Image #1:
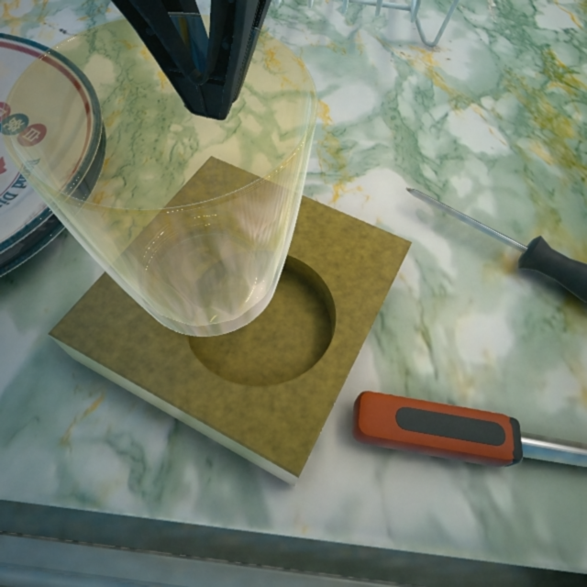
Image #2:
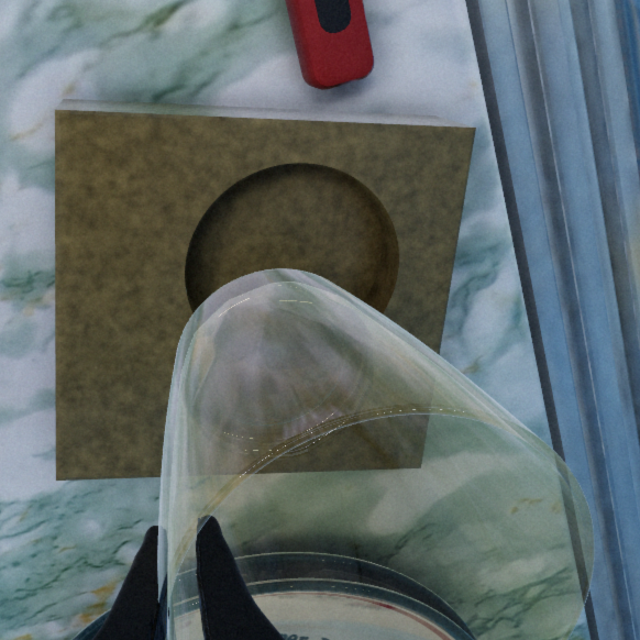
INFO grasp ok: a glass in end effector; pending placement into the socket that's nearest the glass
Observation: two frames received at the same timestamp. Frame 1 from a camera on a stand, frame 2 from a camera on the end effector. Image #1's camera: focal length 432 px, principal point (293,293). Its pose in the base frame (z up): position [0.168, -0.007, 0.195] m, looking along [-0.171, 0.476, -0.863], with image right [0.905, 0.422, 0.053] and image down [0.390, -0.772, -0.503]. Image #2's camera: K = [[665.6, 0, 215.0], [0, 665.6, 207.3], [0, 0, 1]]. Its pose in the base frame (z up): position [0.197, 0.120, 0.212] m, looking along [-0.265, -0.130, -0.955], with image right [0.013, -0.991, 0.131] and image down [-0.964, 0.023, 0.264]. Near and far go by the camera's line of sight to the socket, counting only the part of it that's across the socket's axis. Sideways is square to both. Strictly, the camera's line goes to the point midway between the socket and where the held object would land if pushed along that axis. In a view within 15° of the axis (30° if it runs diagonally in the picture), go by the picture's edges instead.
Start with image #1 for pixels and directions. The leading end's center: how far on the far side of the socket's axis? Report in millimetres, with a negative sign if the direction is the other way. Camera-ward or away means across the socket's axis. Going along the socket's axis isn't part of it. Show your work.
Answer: Image #1: leading end at (210,276), socket at (260,312)
Image #2: leading end at (272,357), socket at (294,270)
Let g be the gap along the axis, d the offset away from image #1's camera, and s the offset to the right in image #1
s ≈ -20.0 mm
In image #1 it looks 16.8 mm out along the axis: 0.46 g + 0.88 d + 0.1 s = 16.8
In image #2 it looks -20.9 mm across the axis (right is positive): -1.0 d - 0.01 s = -20.9
Solving: g = 0.5 mm, d = 21.1 mm
So: 21.1

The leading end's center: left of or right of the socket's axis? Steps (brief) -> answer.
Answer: Leading end at (210,276), socket at (260,312)
Gap along the axis ≈ 0.7 mm
Pushed straight in, it lands at (210,277)
Its miss has a component of 45.3 px left
Scale that way ≈ 2.27 px/mm
Offset = 45.3 / 2.27 = 20.0 mm
So: left

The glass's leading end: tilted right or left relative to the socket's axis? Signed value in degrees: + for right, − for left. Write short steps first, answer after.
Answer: Leading end at (210,276)
50 mm back along its center line: (191,200)
If it were straight, that would be at (194,200)
The difference has a component of 2.5 px left
At about 2.89 px/mm, that's 2.5 / 2.89 = 0.9 mm
Its rear end leans asin(0.9 / 50) = 1° that way, so its leading end points right
So: 1

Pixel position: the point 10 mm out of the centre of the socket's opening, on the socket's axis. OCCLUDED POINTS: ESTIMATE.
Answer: (260,301)

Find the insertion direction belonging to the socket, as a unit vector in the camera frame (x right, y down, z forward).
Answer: [-0.05, 0.50, 0.86]

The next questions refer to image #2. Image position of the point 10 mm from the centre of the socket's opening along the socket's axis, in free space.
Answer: (302,282)

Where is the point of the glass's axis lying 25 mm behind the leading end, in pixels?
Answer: (292,402)

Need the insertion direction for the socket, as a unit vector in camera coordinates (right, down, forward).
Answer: [-0.13, -0.26, 0.96]

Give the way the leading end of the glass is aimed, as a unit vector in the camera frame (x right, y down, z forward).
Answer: [-0.14, -0.28, 0.95]

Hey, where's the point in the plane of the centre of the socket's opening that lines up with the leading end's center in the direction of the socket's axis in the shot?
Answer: (272,356)
